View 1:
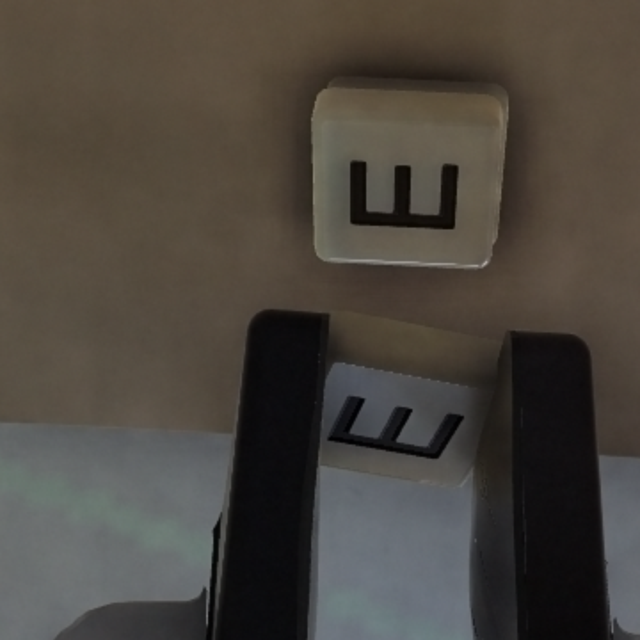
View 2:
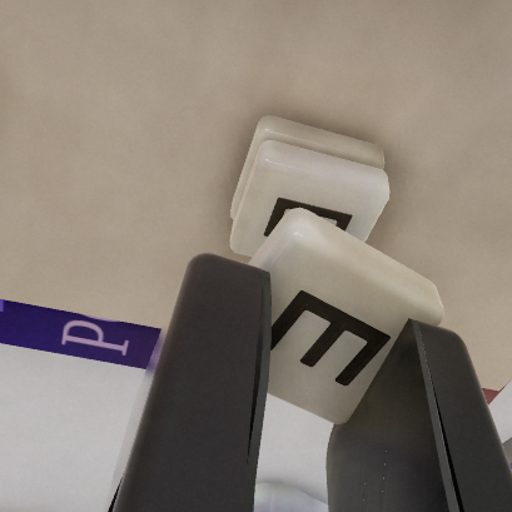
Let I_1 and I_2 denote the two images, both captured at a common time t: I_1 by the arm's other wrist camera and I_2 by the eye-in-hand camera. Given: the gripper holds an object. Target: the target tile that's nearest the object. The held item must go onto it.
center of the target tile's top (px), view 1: (404, 195)
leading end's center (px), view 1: (399, 383)
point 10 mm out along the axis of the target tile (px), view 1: (398, 251)
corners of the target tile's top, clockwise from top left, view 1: (309, 109), (504, 118), (491, 275), (312, 265)
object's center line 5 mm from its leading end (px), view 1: (398, 427)
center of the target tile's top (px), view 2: (306, 225)
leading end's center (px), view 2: (319, 308)
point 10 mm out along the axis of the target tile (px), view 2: (305, 278)
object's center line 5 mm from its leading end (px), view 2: (321, 339)
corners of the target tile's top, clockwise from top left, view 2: (259, 158), (395, 193), (346, 280), (225, 254)
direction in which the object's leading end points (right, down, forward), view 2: [-0.06, -0.43, 0.90]
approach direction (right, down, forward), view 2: [-0.02, -0.63, 0.77]
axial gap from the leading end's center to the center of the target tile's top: 20.7 mm
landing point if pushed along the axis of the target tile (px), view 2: (318, 184)
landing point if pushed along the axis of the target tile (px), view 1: (410, 256)

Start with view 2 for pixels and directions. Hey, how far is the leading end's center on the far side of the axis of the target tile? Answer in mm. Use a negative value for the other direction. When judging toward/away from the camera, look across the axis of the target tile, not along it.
-7.7

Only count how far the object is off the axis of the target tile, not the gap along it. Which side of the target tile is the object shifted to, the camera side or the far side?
The camera side, 7.7 mm.

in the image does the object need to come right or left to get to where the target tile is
left

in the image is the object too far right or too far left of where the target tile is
too far right

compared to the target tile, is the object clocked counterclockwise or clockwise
clockwise

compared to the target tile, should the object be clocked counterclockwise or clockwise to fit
counterclockwise

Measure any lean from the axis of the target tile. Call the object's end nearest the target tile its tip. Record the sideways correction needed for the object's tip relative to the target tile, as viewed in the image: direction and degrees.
Right, 1.9°

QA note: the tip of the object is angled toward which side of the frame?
Left

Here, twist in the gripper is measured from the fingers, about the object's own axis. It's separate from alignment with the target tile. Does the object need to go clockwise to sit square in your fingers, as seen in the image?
No

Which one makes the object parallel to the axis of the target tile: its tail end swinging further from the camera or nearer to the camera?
further

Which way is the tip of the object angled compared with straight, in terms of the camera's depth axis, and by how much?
Away from the camera, 13.8°
